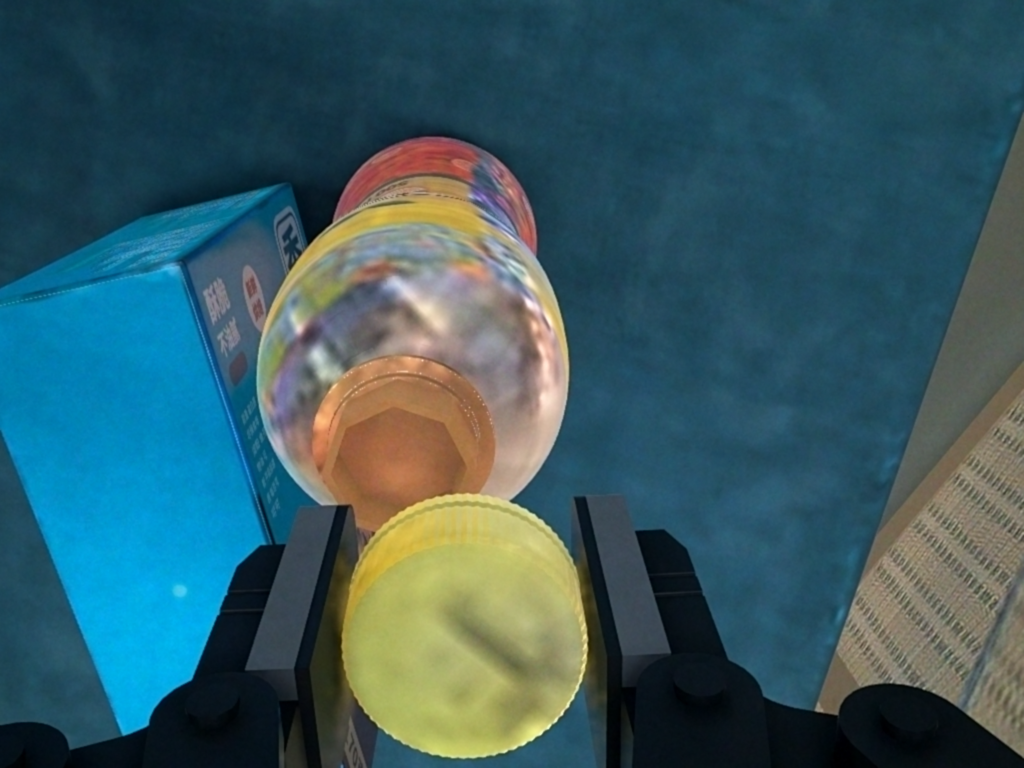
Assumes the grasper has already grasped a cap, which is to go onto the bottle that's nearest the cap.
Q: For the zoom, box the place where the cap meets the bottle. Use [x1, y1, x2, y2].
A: [240, 308, 700, 768]
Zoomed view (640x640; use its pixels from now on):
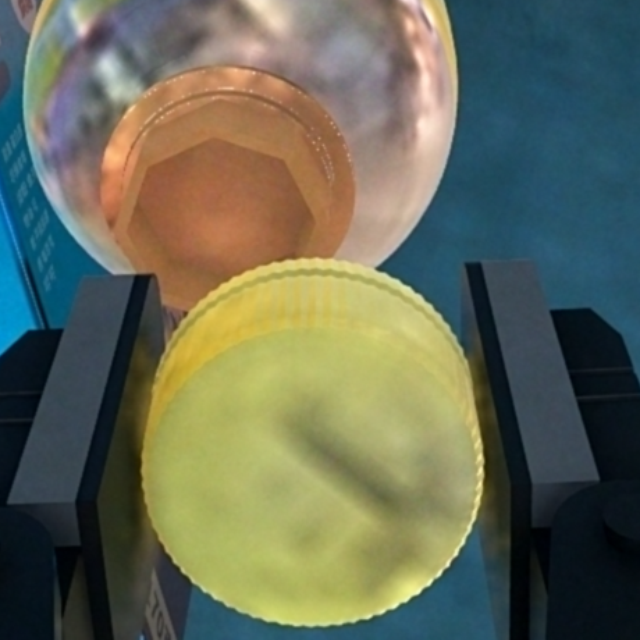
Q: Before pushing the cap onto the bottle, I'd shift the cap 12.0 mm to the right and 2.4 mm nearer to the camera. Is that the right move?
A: Not yet. That move goes the wrong way. Swing the cap's tail end 3° further from the camera, pivoting on its leading end. Move the cap 12.0 mm to the left and 2.4 mm nearer to the camera. Then push it straight on.
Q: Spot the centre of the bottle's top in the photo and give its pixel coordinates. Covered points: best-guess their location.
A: (221, 226)
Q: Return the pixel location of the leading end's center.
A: (314, 408)
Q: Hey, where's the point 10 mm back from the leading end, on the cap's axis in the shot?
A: (311, 459)
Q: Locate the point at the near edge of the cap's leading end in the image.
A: (334, 257)
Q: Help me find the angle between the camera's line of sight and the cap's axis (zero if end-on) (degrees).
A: 26
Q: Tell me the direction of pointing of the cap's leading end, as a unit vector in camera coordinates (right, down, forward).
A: [-0.02, -0.25, 0.97]
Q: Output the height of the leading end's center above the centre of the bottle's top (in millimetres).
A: 35.4
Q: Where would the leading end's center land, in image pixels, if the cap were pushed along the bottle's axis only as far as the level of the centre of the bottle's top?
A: (320, 257)
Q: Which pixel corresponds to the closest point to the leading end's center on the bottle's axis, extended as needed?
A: (190, 370)
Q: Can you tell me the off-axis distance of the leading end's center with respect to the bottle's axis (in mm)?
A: 12.2
